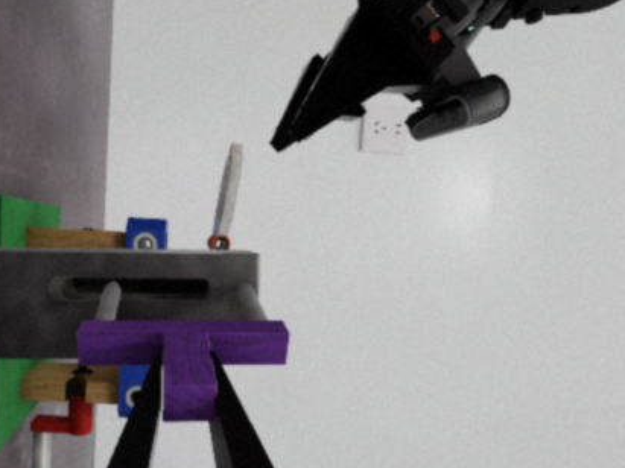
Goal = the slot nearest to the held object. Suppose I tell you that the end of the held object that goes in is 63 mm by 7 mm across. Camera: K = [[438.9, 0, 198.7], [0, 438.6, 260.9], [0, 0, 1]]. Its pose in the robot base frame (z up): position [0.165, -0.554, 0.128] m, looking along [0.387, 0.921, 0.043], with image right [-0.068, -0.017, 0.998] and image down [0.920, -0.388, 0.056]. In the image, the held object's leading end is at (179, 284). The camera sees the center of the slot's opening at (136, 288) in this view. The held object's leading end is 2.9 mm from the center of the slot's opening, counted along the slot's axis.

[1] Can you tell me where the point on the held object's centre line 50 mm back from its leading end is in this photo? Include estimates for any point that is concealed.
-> (184, 344)
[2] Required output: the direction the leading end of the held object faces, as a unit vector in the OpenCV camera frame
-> [-0.08, -0.35, 0.94]
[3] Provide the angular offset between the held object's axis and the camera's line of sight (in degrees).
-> 23 degrees
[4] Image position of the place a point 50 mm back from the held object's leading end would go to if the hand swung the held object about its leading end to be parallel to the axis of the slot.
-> (178, 303)
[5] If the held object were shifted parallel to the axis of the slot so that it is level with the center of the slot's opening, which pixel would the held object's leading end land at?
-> (179, 284)
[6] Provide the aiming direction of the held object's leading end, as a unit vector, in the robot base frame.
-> [0.05, 1.00, -0.06]
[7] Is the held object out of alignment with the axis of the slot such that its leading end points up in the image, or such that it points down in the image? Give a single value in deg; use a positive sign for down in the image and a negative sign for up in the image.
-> -16
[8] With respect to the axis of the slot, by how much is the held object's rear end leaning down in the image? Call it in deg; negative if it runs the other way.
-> 16
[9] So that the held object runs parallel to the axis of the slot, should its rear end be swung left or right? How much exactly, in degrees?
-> Left, 2 degrees
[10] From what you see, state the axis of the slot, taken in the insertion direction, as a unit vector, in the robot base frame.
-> [0.32, 0.95, 0.00]
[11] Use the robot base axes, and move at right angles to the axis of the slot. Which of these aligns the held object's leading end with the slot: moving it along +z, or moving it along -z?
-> -z
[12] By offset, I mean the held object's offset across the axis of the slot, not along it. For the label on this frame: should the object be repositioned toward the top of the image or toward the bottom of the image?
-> Bottom
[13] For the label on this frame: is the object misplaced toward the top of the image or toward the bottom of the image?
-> Top
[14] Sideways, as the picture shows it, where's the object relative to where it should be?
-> Too far right
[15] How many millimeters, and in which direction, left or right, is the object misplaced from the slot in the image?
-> 19 mm, right
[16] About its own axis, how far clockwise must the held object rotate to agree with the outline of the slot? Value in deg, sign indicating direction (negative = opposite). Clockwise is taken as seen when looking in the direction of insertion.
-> -1
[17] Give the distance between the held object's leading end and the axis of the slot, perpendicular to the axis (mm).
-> 19 mm
